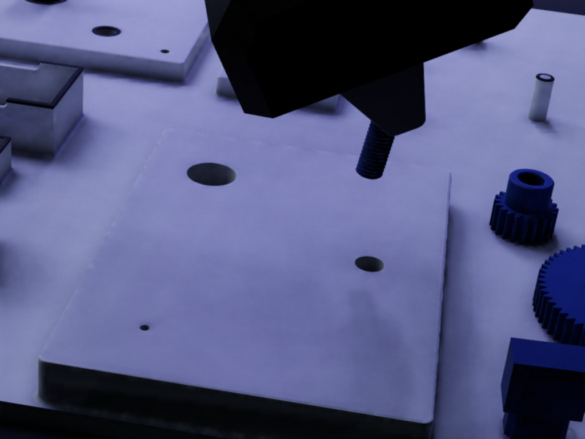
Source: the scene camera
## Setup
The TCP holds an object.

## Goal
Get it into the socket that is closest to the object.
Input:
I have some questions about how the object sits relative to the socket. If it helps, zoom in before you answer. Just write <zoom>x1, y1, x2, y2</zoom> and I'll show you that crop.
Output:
<zoom>260, 40, 510, 290</zoom>
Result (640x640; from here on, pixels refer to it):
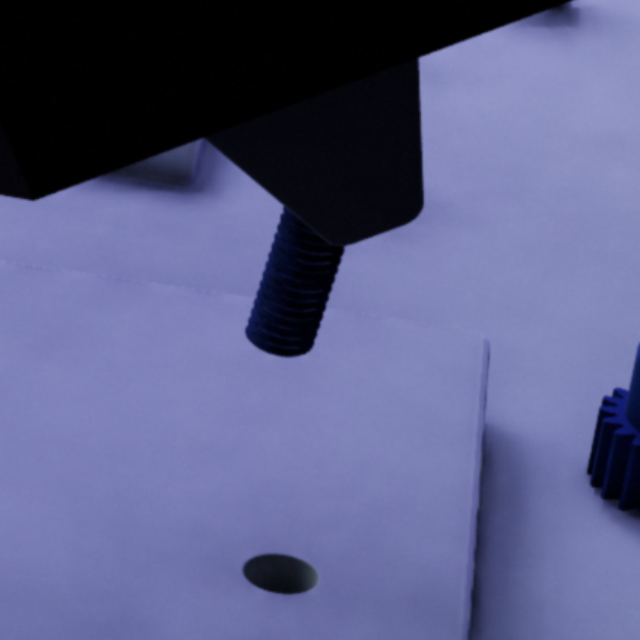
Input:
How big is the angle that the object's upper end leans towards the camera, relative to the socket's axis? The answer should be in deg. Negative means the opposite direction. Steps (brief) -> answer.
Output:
If it were straight, the object would be seen about 64° from end-on
It's seen about 59° from end-on
Its upper end leans 64 - 59 = 5° closer to the camera, so its lower end points farther from the camera
Answer: +5
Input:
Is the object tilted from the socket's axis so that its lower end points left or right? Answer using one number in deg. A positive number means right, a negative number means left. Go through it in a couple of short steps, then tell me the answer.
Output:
Lower end at (278, 338)
10 mm back along its center line: (301, 267)
If it were straight, that would be at (289, 261)
The difference has a component of 12.9 px right
At about 8.73 px/mm, that's 12.9 / 8.73 = 1.5 mm
Its upper end leans asin(1.5 / 10) = 9° that way, so its lower end points left
Answer: -9
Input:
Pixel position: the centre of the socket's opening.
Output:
(281, 573)
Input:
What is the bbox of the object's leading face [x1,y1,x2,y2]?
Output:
[245, 319, 312, 359]
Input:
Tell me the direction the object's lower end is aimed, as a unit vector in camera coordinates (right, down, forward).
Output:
[-0.23, 0.80, 0.56]
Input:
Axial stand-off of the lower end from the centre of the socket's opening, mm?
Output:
31.0 mm
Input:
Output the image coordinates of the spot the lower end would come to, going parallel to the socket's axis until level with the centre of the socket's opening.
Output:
(247, 567)
